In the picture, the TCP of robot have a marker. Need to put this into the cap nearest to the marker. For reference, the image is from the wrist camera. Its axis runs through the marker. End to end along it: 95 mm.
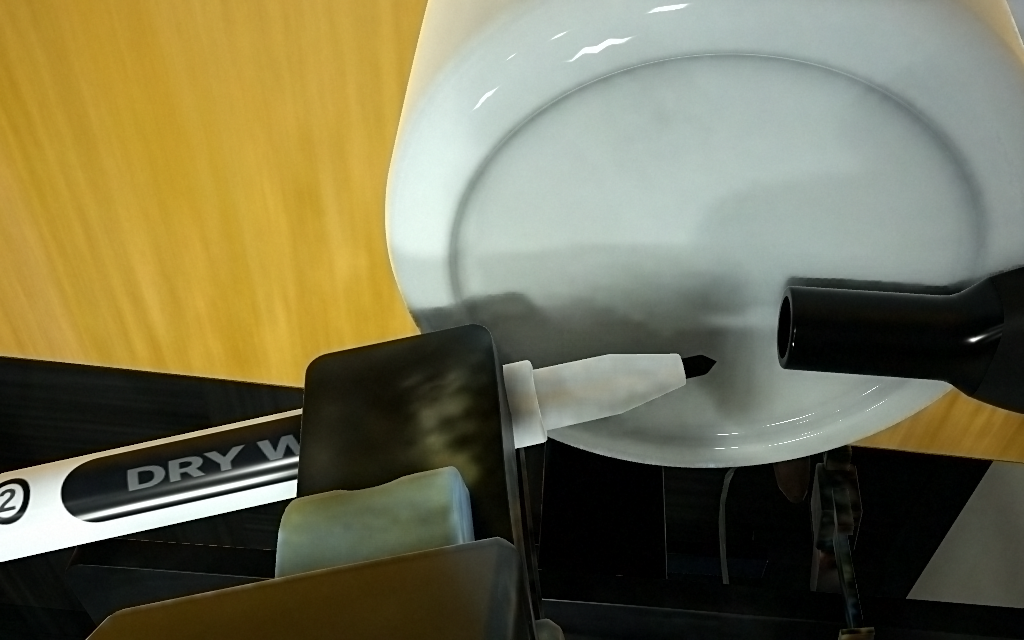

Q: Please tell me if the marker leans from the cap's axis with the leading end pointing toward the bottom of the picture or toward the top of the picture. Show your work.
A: Leading end at (716, 361)
50 mm back along its center line: (300, 452)
If it were straight, that would be at (294, 332)
The difference has a component of 119.1 px toward the bottom of the picture
At about 8.4 px/mm, that's 119.1 / 8.4 = 14.2 mm
Its tail end leans asin(14.2 / 50) = 16° that way, so its leading end points toward the top of the picture
Final answer: Up
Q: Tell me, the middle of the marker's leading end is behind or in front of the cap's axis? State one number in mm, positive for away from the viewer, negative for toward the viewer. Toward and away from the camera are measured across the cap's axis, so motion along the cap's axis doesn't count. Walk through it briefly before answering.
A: Leading end at (716, 361), cap at (784, 327)
Gap along the axis ≈ 8.0 mm
Pushed straight in, it lands at (787, 366)
Its miss has a component of 5.6 px toward the viewer
Scale that way ≈ 1.66 px/mm
Offset = 5.6 / 1.66 = 3.4 mm
Final answer: -3.4
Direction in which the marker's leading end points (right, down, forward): [0.97, -0.22, -0.06]
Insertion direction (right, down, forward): [0.99, 0.07, -0.09]
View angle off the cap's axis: 79°
